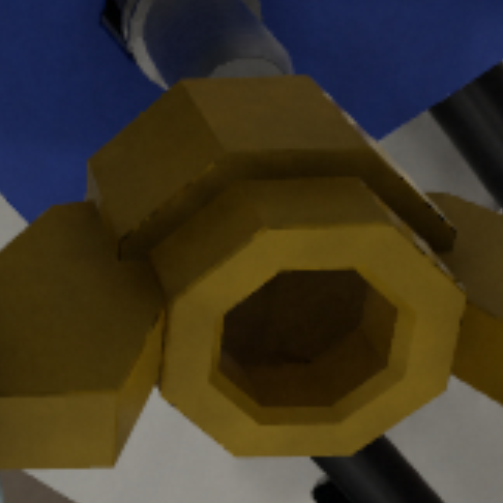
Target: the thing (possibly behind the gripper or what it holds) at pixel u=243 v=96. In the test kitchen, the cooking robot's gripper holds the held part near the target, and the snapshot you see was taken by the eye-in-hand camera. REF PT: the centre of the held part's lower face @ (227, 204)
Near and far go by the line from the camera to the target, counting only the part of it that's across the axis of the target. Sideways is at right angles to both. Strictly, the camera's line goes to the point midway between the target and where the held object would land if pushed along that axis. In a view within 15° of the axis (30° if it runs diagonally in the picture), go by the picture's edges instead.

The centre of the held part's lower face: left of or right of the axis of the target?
left
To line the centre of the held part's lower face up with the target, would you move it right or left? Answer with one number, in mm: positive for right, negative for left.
9.0
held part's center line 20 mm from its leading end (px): (286, 305)
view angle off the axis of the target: 31.8 deg
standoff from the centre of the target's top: 22.6 mm
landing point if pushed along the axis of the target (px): (177, 118)
